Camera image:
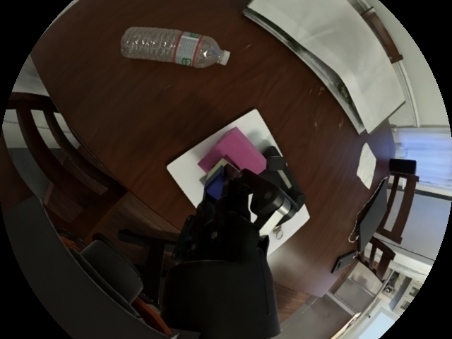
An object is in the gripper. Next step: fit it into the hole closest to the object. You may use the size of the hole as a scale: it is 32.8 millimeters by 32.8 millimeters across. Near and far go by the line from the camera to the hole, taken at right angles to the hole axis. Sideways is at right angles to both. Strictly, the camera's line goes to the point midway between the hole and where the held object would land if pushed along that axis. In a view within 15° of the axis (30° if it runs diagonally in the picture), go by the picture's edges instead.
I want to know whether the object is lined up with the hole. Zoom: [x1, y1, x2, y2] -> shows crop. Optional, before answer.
[170, 130, 270, 230]
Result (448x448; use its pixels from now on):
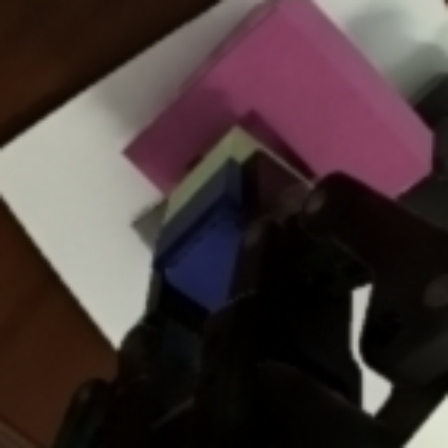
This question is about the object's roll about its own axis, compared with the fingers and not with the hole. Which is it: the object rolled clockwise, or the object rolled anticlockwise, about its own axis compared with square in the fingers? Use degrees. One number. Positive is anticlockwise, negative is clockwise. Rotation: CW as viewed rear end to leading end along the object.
3
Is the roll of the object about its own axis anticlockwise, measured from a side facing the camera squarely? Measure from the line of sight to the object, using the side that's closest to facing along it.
no
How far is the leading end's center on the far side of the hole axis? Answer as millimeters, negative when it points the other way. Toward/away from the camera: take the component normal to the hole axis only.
0.4
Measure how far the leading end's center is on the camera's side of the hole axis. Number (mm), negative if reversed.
-0.4
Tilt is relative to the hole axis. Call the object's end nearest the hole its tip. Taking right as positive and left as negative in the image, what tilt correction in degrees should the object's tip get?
11°
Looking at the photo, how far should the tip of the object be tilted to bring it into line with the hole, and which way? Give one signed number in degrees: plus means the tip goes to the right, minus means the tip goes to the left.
11°
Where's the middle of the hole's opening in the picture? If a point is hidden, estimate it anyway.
(252, 174)
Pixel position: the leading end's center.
(243, 189)
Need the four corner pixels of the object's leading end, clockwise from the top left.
(236, 124), (316, 186), (249, 249), (171, 192)
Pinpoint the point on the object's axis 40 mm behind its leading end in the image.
(232, 267)
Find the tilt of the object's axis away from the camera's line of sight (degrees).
31 deg
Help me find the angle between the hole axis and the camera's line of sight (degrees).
31 deg
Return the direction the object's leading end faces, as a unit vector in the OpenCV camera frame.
[0.06, -0.49, 0.87]
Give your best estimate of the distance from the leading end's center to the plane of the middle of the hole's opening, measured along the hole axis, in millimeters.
10.2 mm
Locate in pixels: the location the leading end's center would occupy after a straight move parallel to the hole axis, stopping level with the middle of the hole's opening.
(251, 174)
